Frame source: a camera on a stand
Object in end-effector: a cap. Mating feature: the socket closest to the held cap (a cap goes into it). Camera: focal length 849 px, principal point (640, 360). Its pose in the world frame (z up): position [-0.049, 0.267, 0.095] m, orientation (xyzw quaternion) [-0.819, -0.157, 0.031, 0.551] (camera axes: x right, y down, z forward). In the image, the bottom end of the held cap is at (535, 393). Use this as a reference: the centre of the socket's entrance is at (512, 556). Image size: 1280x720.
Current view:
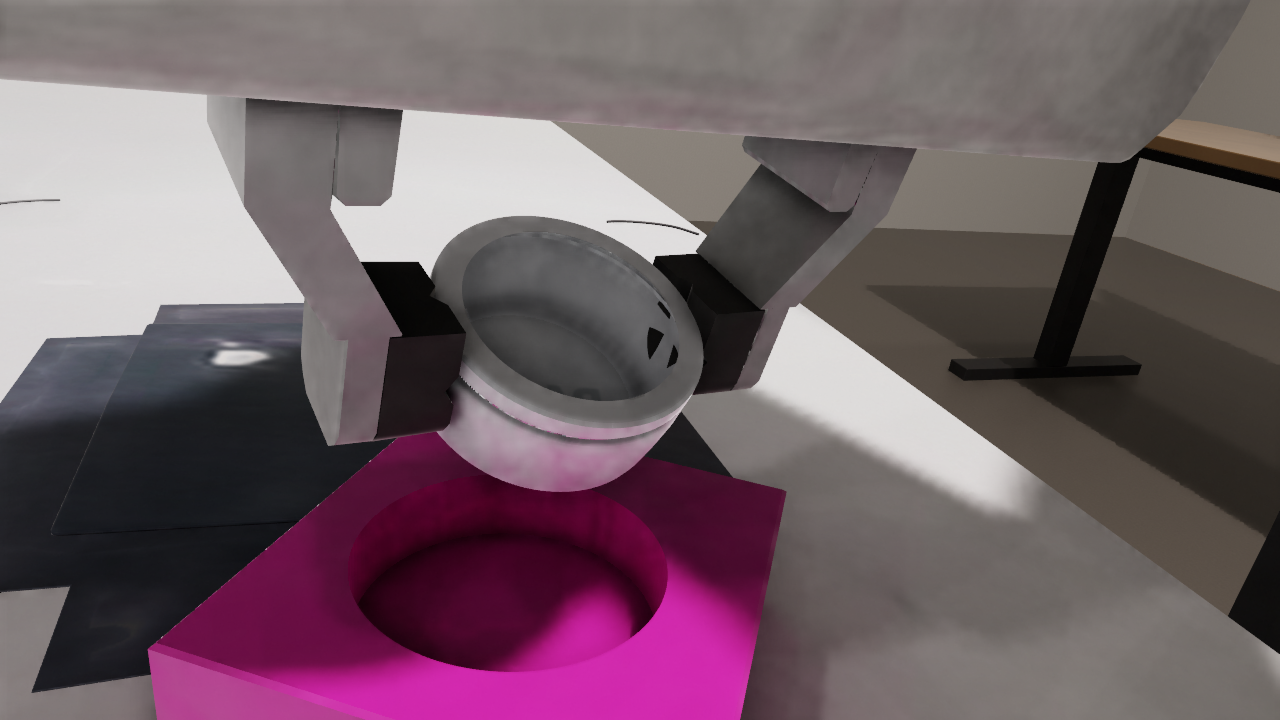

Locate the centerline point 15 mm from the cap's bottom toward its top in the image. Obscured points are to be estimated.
(566, 328)
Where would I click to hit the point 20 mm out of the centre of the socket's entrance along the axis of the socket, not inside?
(522, 427)
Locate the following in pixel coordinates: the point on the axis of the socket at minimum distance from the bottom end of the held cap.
(519, 468)
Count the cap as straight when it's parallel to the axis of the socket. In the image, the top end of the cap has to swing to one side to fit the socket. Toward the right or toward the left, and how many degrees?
Toward the left, 14°
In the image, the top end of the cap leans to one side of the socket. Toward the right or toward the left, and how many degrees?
Toward the right, 14°
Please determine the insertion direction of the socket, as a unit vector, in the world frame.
[0.00, 0.00, -1.00]
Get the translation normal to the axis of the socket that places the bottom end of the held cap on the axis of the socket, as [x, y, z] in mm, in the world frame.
[7.2, -21.4, 0.0]
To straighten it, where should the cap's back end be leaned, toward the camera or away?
It should be leaned away from the camera.
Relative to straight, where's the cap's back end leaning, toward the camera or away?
It's leaning toward the camera.
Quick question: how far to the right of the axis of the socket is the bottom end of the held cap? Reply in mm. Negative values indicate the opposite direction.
1
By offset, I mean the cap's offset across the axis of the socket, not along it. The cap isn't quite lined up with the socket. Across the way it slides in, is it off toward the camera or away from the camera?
away
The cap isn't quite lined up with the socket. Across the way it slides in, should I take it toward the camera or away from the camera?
toward
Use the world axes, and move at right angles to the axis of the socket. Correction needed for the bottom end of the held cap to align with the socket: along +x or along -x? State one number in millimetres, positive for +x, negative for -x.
7
